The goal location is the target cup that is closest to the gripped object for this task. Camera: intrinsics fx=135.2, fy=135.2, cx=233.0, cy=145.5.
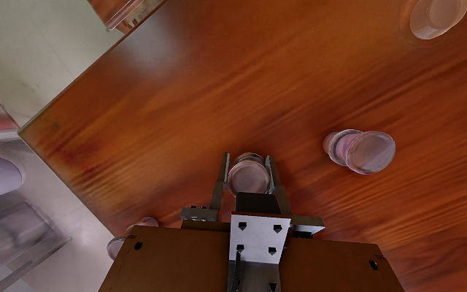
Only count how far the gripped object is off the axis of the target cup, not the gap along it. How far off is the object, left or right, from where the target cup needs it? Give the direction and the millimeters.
3.5 mm left
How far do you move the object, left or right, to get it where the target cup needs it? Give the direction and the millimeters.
3.5 mm right
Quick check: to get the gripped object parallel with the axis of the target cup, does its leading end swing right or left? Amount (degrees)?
right, 1°
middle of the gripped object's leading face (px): (247, 172)
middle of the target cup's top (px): (249, 170)
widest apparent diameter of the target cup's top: 35 px
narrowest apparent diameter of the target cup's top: 32 px
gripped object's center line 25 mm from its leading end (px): (248, 182)
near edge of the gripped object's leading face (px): (245, 159)
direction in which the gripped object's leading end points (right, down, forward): [0.04, -0.18, 0.98]
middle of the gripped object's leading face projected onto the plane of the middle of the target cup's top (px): (246, 170)
